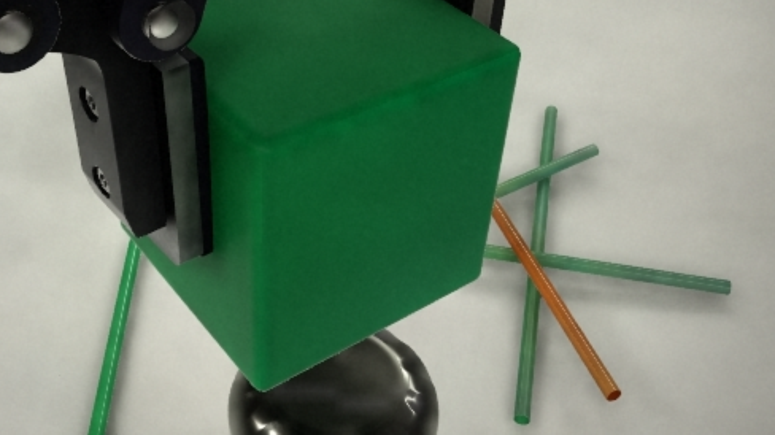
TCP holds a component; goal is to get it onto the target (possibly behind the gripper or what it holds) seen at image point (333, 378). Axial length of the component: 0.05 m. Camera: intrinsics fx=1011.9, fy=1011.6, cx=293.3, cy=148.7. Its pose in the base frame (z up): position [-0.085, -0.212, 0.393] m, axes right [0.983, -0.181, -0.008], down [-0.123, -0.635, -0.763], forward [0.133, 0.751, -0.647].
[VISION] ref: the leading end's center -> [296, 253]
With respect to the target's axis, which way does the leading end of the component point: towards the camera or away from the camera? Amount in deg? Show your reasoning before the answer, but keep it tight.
If it were straight, the component would be seen about 44° from end-on
It's seen about 47° from end-on
Its tail end leans 47 - 44 = 3° away from the camera, so its leading end points towards the camera
So: towards, 3 degrees

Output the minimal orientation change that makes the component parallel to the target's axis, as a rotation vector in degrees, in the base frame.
[3, -2, 0]

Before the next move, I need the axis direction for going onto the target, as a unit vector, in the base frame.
[0.00, 0.00, -1.00]

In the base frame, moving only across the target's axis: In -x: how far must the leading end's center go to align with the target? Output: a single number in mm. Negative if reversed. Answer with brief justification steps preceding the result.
Move right ≈ 7.4 mm, along [0.98, -0.20, 0.00]
Move away from the camera ≈ -8.9 mm, along [0.20, 0.98, 0.00]
x: 7.4 × 0.98 + -8.9 × 0.2 = 5.5 mm
So: -5.5

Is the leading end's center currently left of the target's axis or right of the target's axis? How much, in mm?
left, 7.4 mm

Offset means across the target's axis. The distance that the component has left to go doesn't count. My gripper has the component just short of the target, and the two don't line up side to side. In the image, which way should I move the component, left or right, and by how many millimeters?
Right, 7.4 mm

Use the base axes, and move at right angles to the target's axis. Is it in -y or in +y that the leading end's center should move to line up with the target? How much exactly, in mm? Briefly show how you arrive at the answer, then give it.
Move right ≈ 7.4 mm, along [0.98, -0.20, 0.00]
Move away from the camera ≈ -8.9 mm, along [0.20, 0.98, 0.00]
y: 7.4 × -0.2 + -8.9 × 0.98 = -10.2 mm
So: -y, 10.2 mm

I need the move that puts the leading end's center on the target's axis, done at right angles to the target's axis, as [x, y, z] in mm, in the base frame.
[5.4, -10.2, 0.0]

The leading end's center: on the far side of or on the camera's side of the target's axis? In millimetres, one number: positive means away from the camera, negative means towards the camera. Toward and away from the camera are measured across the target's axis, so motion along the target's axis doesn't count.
+8.9

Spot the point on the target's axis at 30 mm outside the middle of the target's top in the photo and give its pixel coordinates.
[336, 275]

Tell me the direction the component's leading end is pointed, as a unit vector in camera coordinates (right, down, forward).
[-0.02, 0.80, 0.60]

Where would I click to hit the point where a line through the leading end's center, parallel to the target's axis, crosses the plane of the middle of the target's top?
[297, 342]

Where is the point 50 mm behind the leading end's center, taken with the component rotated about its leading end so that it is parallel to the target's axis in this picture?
[294, 30]

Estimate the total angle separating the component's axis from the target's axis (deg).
4 degrees
